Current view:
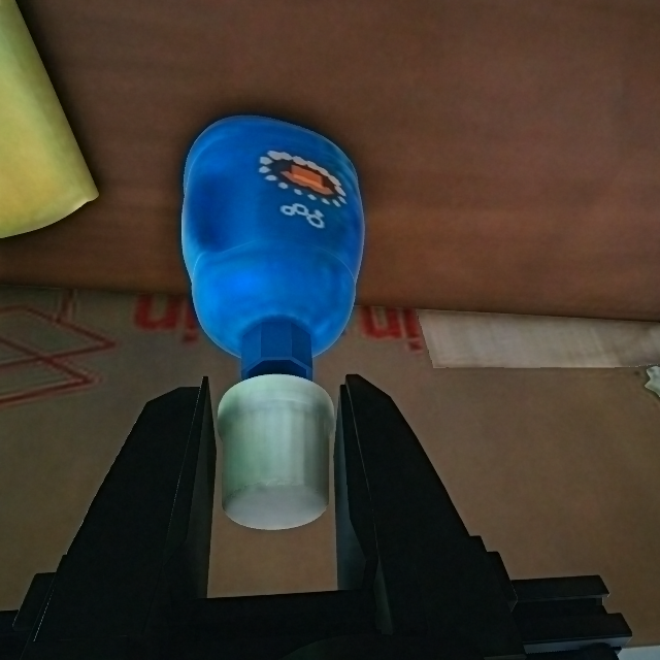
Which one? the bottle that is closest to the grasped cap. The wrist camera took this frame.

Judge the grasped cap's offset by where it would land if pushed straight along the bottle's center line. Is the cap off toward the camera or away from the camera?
toward the camera

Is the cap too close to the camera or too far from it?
Too close

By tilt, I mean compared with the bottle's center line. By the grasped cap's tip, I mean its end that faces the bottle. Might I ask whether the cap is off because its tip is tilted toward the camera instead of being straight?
No

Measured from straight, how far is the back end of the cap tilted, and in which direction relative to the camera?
2.7°, toward the camera

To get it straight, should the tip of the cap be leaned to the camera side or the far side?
Lean it 2.7° to the camera side.
